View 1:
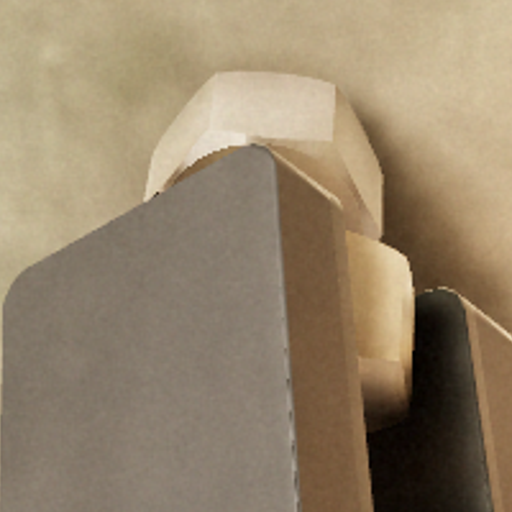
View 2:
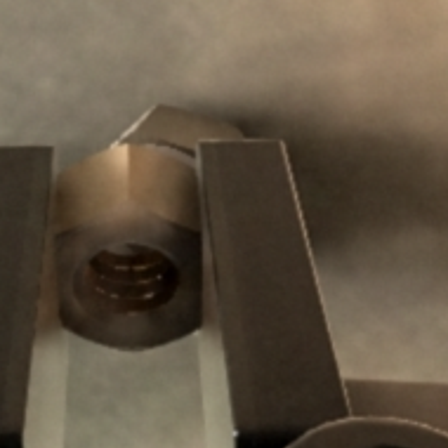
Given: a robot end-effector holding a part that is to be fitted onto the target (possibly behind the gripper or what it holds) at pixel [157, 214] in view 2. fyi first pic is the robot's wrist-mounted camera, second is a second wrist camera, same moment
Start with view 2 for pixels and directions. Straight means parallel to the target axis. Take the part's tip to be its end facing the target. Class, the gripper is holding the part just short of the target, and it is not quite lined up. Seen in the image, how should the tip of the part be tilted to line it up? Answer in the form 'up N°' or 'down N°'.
down 14°
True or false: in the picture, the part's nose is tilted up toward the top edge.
True
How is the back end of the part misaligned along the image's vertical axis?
Tilted down
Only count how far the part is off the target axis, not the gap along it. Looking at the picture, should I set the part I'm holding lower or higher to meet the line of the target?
lower
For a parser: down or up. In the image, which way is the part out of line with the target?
up
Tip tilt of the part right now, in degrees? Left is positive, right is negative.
+18°
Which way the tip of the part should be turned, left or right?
It should be turned to the right.
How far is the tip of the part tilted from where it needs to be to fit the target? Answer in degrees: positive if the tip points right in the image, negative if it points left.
-18°
